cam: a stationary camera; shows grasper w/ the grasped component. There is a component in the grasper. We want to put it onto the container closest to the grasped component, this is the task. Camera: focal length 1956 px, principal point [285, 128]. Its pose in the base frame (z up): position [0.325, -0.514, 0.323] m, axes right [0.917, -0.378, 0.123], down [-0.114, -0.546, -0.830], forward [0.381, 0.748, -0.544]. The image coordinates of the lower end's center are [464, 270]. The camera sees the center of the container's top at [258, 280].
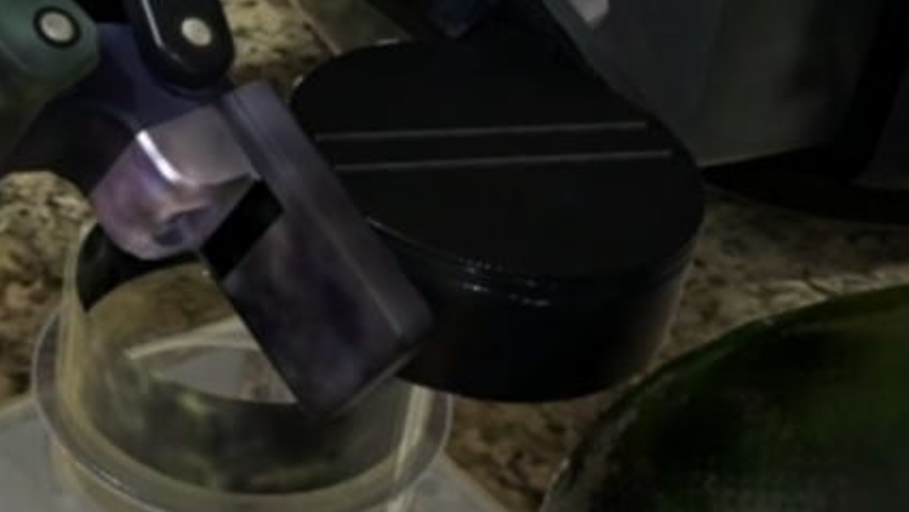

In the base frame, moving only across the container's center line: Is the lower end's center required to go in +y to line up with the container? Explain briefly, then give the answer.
Move right ≈ -26.7 mm, along [0.86, -0.51, 0.00]
Move away from the camera ≈ -6.9 mm, along [0.51, 0.86, 0.00]
y: -26.7 × -0.51 + -6.9 × 0.86 = 7.7 mm
Answer: Yes
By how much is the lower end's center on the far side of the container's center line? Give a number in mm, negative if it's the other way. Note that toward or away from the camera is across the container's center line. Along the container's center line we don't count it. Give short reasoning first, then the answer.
Lower end at [464, 270], container at [258, 280]
Gap along the axis ≈ 2.8 mm
Pushed straight on, it lands at [460, 286]
Its miss has a component of 31.1 px away from the camera
Scale that way ≈ 4.53 px/mm
Offset = 31.1 / 4.53 = 6.9 mm
Answer: 6.9
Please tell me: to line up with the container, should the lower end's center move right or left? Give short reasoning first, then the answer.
Lower end at [464, 270], container at [258, 280]
Gap along the axis ≈ 2.8 mm
Pushed straight on, it lands at [460, 286]
Its miss has a component of 200.2 px right
Scale that way ≈ 7.5 px/mm
Offset = 200.2 / 7.5 = 26.7 mm
Answer: Left
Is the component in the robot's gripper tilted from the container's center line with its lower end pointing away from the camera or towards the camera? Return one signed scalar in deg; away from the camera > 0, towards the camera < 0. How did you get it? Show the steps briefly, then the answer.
Lower end at [464, 270]
20 mm back along its center line: [497, 145]
If it were straight, that would be at [491, 147]
The difference has a component of 3.4 px away from the camera
At about 4.19 px/mm, that's 3.4 / 4.19 = 0.8 mm
Its top leans asin(0.8 / 20) = 2° that way, so its lower end points towards the camera
Answer: -2
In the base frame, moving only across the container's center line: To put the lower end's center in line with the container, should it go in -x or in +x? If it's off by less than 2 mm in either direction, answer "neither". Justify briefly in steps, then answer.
Move right ≈ -26.7 mm, along [0.86, -0.51, 0.00]
Move away from the camera ≈ -6.9 mm, along [0.51, 0.86, 0.00]
x: -26.7 × 0.86 + -6.9 × 0.51 = -26.5 mm
Answer: -x
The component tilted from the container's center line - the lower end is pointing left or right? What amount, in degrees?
Left, 2°
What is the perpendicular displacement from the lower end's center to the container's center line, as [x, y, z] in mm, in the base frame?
[-26.5, 7.7, 0.0]
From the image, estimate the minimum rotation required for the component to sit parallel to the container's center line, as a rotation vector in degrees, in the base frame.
[1, -3, 0]
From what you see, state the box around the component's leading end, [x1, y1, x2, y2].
[258, 155, 668, 406]
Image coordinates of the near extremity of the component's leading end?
[451, 398]
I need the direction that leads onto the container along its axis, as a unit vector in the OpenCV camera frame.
[-0.12, 0.83, 0.54]
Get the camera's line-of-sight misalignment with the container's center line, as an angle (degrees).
53°
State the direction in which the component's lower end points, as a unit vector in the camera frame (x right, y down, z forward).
[-0.17, 0.84, 0.51]
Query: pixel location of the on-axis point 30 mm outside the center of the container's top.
[286, 90]
